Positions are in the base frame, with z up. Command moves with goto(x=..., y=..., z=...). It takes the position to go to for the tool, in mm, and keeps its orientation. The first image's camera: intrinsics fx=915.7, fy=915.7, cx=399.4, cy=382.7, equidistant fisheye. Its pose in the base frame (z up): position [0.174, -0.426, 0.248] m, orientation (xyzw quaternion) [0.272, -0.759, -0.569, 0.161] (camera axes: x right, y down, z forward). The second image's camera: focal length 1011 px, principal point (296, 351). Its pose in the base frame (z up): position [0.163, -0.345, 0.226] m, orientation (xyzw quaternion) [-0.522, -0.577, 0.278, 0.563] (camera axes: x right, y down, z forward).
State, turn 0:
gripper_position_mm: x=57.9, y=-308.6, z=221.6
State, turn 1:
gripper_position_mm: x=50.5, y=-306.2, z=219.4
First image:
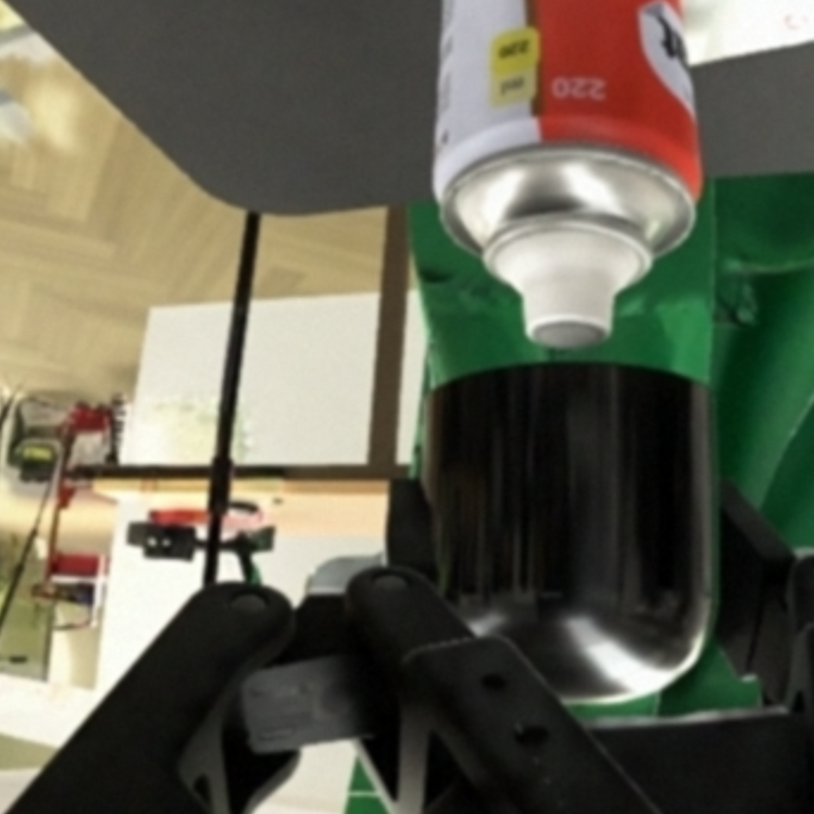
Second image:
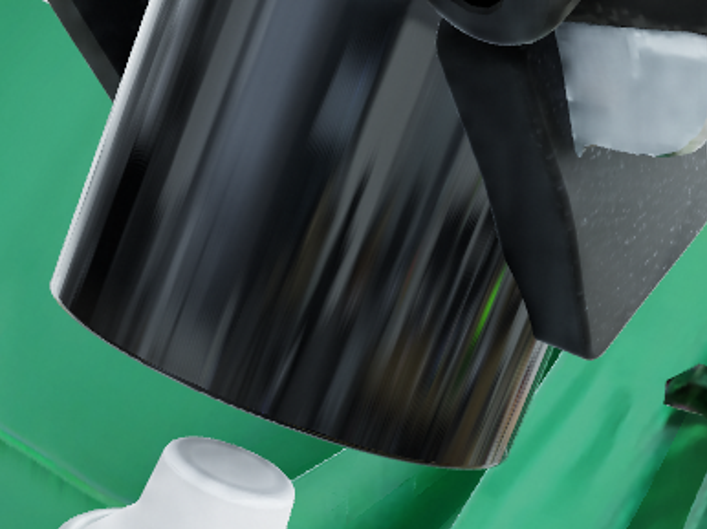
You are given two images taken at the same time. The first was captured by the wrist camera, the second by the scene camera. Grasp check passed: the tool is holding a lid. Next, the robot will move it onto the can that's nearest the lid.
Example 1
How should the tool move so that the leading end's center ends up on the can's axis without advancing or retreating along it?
goto(x=52.8, y=-307.8, z=219.4)
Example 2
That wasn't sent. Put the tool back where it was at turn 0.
goto(x=57.9, y=-308.6, z=221.6)
